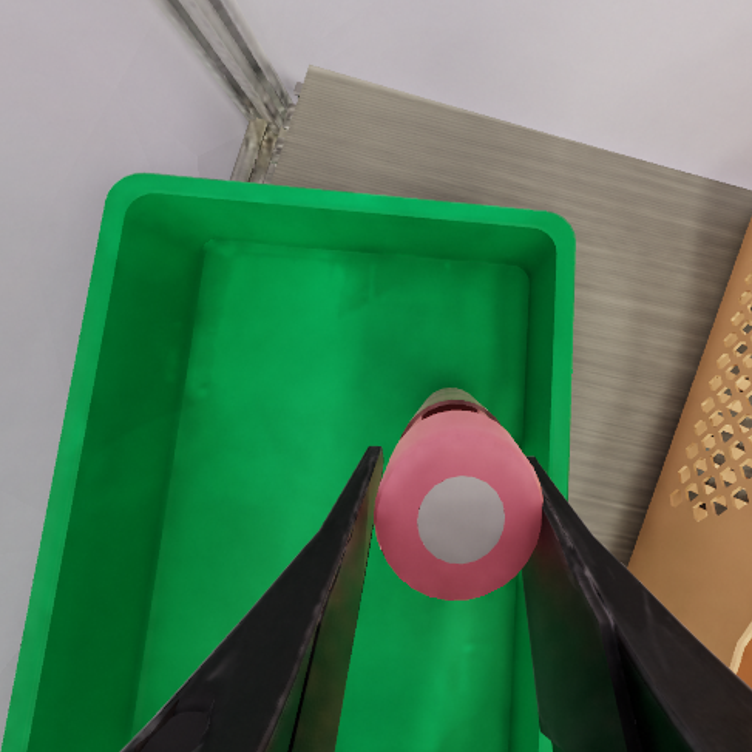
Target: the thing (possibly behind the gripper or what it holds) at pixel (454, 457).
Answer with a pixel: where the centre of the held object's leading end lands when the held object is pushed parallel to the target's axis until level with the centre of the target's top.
(455, 467)
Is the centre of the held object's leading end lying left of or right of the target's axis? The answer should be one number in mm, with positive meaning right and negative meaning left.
0.5
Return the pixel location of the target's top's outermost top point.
(454, 399)
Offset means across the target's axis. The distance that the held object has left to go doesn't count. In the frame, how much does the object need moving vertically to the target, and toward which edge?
3.4 mm, toward the top edge
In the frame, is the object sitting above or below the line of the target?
Below
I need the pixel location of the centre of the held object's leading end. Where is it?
(456, 479)
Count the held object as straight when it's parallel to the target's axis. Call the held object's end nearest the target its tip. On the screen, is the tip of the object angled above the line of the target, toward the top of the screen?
Yes
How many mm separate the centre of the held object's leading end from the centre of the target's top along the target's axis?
Hard to tell from nearly end-on: about 12 to 27 mm. A look from the side would settle it.
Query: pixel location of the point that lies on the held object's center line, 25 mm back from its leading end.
(461, 519)
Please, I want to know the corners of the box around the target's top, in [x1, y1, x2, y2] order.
[396, 399, 510, 517]
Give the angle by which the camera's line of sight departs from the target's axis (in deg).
12.8°
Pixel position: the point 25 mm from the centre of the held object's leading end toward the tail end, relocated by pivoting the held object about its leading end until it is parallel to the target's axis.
(459, 509)
